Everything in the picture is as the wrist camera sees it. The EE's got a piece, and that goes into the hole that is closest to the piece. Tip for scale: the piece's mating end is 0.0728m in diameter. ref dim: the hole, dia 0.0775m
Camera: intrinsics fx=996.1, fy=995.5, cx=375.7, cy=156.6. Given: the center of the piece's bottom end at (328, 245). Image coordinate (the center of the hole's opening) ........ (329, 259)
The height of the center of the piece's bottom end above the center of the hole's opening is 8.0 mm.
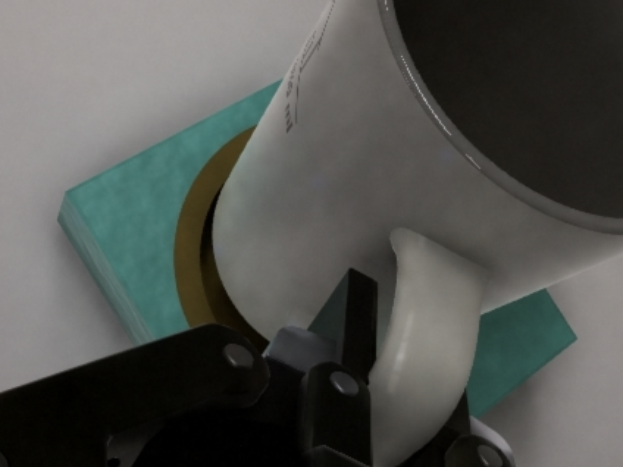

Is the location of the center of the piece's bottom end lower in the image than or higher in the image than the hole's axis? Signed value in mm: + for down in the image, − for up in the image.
-2
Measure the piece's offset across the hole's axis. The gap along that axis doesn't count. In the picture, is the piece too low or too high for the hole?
It's too high in the picture.
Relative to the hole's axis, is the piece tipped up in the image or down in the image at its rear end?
Up
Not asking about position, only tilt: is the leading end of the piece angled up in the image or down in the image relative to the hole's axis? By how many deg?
Down, 8°
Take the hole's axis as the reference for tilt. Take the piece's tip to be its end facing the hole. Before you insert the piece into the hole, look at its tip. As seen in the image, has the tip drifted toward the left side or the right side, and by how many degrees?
The left side, 4 degrees
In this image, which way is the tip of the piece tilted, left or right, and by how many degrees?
Left, 4 degrees
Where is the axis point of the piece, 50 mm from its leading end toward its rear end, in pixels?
(402, 179)
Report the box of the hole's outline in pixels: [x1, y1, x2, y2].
[200, 135, 446, 391]
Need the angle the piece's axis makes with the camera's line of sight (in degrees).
30°
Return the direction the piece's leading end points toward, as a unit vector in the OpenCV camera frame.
[-0.41, 0.40, 0.82]
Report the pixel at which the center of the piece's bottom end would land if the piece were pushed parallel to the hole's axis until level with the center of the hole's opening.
(319, 251)
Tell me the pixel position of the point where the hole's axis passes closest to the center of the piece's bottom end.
(337, 253)
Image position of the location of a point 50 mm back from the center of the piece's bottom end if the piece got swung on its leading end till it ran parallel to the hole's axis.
(391, 204)
